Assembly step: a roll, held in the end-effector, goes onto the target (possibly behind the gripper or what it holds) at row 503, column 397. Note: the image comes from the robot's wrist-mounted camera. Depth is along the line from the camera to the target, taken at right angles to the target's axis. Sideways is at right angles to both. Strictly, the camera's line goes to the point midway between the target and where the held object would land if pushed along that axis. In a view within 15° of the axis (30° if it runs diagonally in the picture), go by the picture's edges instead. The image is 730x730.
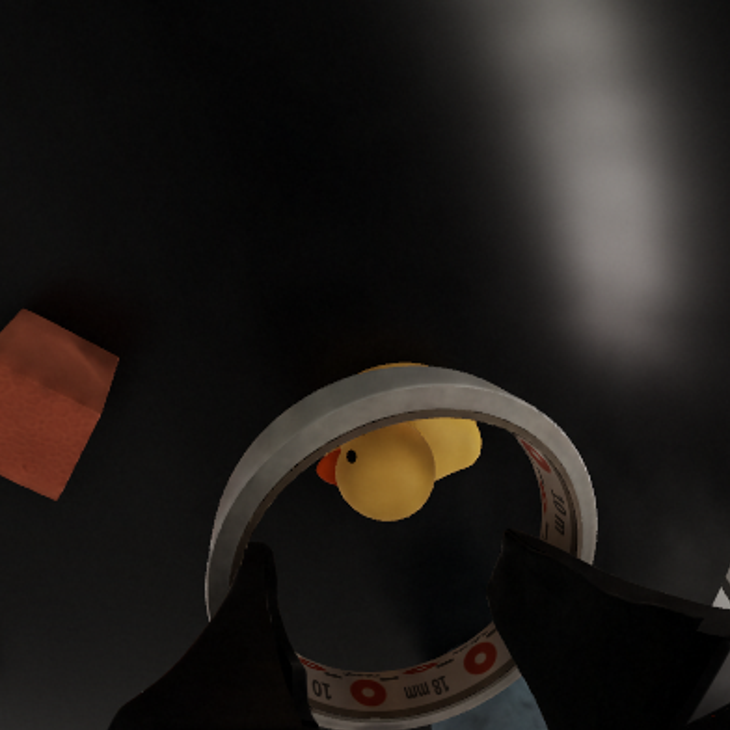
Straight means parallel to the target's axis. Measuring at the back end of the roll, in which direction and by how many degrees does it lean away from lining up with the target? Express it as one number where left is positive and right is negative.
-5°

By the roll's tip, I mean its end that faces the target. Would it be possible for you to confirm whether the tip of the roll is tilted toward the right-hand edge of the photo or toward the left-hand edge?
It is tilted toward the left-hand edge.

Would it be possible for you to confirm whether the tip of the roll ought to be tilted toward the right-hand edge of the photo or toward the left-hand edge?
It ought to be tilted toward the right-hand edge.

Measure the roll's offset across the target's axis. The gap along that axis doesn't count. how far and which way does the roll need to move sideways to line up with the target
3.3 mm right

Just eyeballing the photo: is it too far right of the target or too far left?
It's too far left.

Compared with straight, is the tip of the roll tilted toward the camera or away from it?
The tip is tilted 16° away from the camera.
